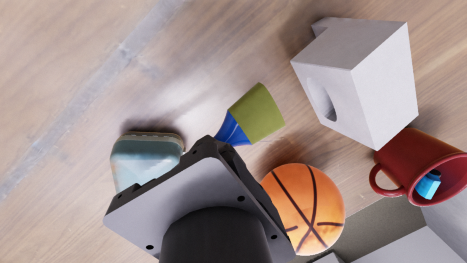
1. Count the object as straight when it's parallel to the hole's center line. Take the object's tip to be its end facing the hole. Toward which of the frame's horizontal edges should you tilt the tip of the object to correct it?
Toward the top edge
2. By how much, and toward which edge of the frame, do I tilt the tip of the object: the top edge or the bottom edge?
5° toward the top edge
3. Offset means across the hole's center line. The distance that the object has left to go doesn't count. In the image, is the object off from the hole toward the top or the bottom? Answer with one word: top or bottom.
top
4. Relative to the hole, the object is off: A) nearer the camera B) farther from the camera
B
